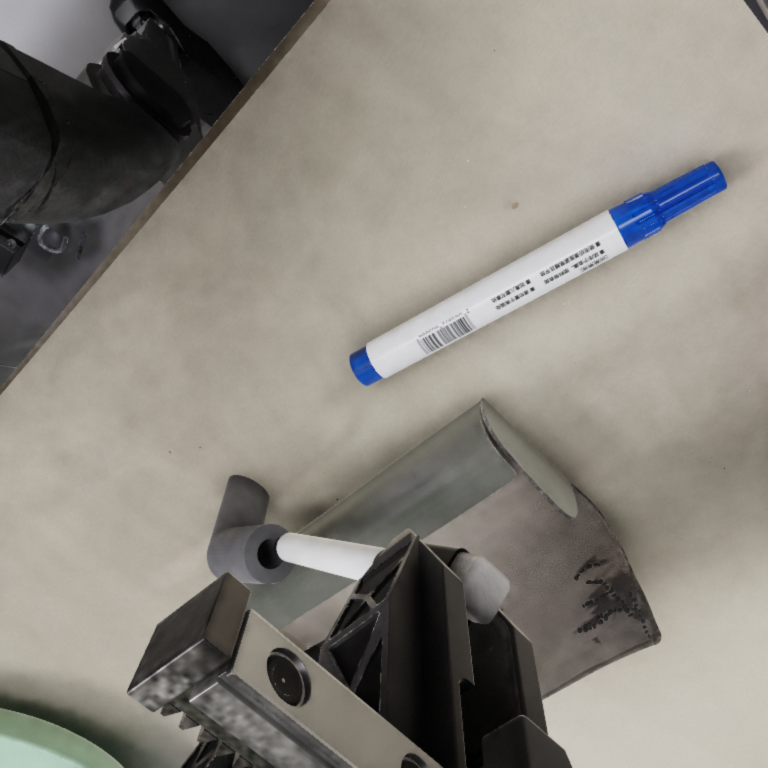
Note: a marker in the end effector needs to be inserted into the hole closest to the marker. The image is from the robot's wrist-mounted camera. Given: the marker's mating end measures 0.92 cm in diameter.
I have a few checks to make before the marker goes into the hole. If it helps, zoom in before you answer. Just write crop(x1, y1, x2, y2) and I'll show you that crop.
crop(230, 490, 350, 610)
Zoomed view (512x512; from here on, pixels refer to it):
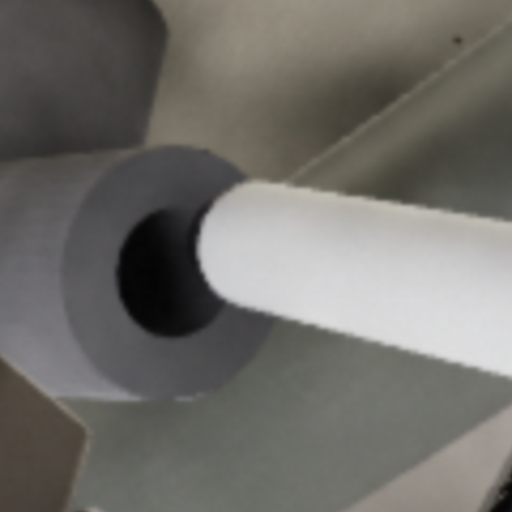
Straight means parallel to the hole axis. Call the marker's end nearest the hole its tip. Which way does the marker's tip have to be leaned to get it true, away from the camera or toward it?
Toward
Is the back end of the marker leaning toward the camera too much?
Yes
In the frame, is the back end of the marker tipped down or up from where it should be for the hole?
down
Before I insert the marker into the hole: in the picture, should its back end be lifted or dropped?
Lifted
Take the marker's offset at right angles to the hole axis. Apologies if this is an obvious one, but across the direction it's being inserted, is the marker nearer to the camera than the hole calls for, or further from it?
further
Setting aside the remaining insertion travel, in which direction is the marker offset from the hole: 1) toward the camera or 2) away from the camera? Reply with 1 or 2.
2
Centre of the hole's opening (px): (175, 272)
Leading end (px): (229, 238)
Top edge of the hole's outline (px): (175, 206)
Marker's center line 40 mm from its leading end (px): (447, 284)
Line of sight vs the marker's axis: 21.4 degrees
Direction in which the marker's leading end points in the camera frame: [-0.48, 0.12, 0.87]
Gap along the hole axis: 2.7 mm
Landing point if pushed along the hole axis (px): (213, 239)
